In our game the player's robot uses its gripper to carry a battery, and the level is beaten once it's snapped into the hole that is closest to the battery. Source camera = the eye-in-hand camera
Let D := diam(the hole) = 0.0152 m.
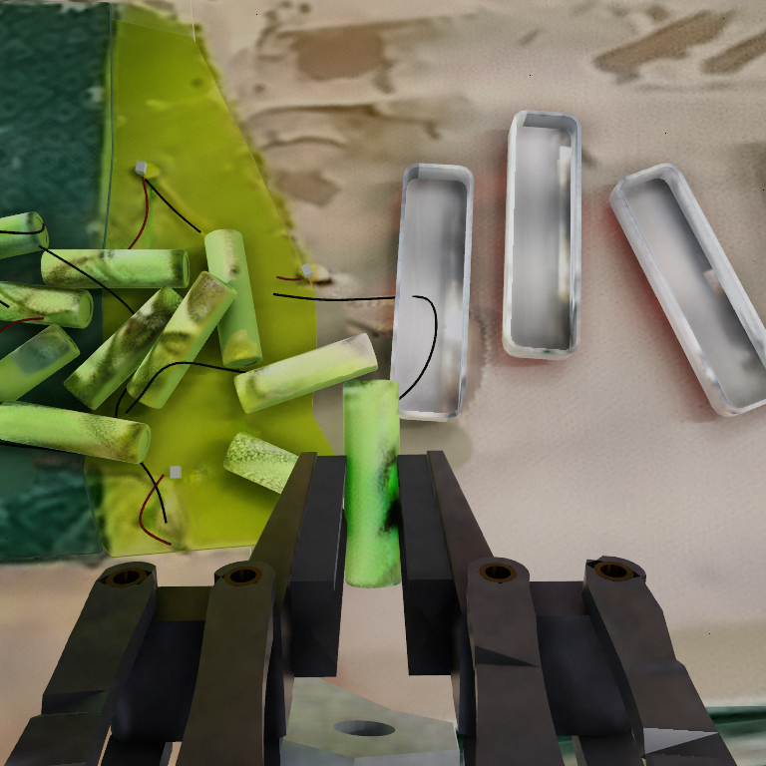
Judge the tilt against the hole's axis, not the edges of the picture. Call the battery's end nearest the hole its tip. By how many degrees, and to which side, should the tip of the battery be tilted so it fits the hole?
4° to the left

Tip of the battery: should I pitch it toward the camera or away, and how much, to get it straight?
Toward, 8°

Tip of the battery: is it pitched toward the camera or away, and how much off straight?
Away, 8°

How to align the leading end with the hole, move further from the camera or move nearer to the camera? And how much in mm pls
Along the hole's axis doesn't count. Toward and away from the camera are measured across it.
0.2 mm nearer
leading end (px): (373, 583)
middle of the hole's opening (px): (364, 728)
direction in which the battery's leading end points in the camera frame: [0.02, 1.00, -0.09]
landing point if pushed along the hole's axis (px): (365, 727)
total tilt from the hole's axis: 9°
